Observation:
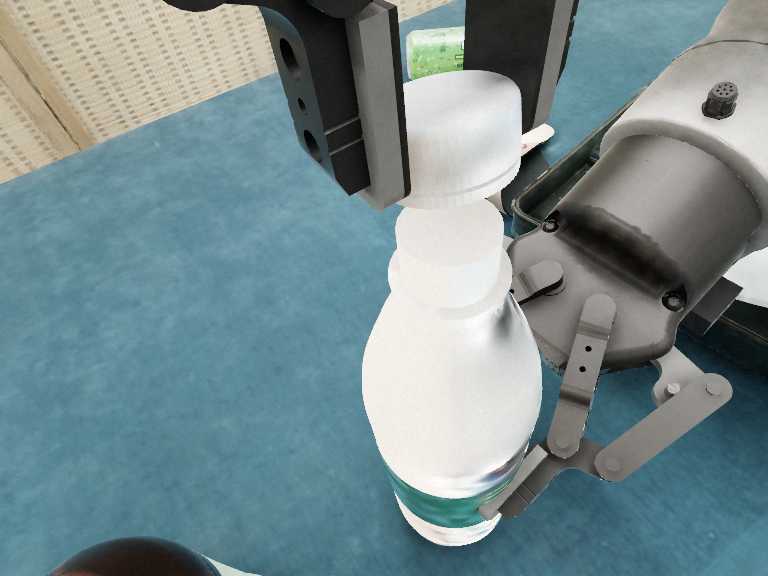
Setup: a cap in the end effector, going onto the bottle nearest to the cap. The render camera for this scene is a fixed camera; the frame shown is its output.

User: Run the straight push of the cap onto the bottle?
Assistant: Not yet. Swing the cap's top 7.3 degrees right and 10.6 degrees to the near side, pivoting on its bottom. Move the cap 8.9 mm to the near side. Then slide it straight on.
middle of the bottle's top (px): (448, 225)
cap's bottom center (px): (447, 171)
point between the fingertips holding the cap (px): (438, 123)
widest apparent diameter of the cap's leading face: 143 px
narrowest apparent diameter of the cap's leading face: 68 px
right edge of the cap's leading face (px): (520, 160)
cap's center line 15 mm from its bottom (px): (438, 107)
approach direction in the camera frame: [0.11, 0.61, 0.79]
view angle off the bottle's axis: 45.0 degrees
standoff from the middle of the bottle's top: 8.6 mm
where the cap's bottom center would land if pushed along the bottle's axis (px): (447, 199)
